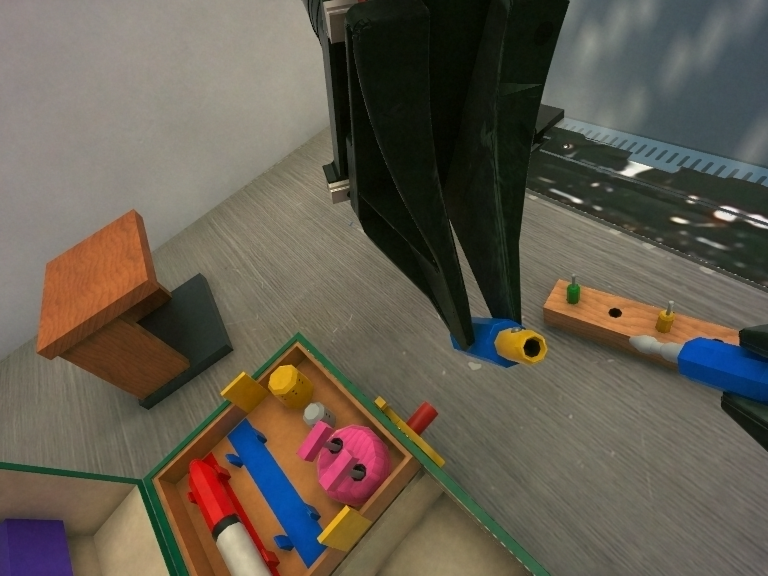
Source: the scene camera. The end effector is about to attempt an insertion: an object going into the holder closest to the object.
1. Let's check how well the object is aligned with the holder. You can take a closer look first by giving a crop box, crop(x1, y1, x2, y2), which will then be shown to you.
crop(440, 240, 760, 560)
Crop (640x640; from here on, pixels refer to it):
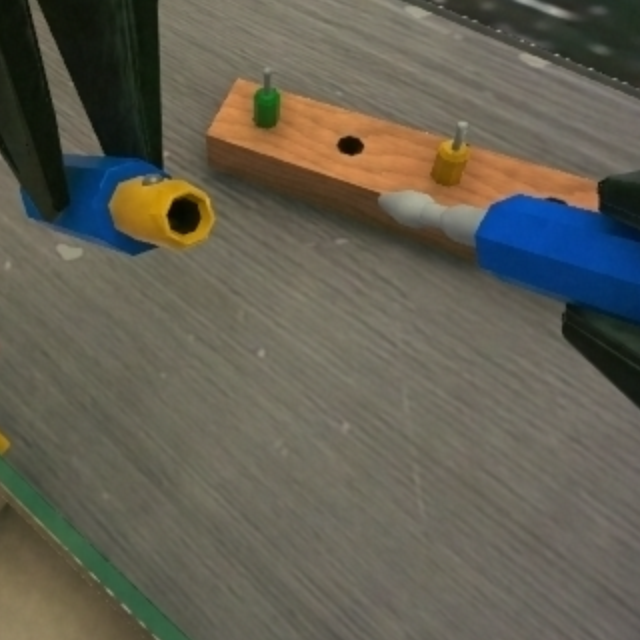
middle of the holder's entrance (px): (187, 217)
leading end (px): (381, 200)
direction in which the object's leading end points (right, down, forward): [-0.22, -0.11, 0.97]
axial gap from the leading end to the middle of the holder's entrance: 33.2 mm
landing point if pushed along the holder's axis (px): (226, 180)
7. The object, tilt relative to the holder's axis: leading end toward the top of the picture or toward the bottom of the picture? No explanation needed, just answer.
up
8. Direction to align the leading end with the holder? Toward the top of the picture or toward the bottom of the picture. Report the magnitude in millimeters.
7.1 mm down
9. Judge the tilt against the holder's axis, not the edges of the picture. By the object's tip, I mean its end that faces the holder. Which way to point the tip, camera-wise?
Away from the camera.
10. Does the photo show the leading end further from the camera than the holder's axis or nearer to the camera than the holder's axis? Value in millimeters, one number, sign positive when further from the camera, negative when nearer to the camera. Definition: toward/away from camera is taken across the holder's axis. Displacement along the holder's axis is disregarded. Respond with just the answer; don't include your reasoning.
6.2
